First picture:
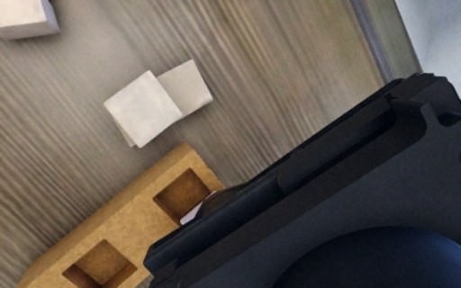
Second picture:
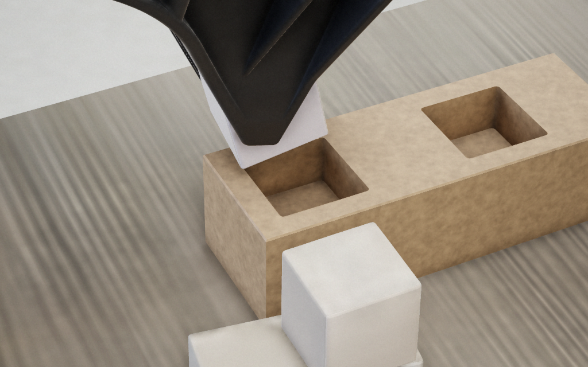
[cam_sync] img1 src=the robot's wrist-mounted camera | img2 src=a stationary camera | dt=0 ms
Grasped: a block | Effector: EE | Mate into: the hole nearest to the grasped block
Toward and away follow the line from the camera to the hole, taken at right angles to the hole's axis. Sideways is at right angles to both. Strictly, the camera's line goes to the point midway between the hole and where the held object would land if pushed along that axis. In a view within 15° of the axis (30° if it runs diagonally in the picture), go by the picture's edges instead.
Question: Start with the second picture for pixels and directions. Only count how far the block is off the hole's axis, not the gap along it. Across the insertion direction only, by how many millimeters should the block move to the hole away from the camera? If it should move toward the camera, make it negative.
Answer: -17 mm
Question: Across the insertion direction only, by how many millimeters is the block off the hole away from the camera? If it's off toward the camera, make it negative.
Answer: +17 mm
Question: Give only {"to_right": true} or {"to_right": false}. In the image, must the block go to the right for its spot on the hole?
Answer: {"to_right": true}
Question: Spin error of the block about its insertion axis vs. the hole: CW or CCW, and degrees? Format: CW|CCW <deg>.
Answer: CW 6
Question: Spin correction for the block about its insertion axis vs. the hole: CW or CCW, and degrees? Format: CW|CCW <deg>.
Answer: CCW 6
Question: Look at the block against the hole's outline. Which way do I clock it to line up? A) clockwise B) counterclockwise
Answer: B
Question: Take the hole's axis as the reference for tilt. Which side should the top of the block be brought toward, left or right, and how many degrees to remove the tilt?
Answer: Right, 10°
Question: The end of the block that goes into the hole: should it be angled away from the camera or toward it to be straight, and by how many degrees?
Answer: Toward the camera, 11°
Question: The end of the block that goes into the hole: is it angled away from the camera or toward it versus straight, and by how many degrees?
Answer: Away from the camera, 11°
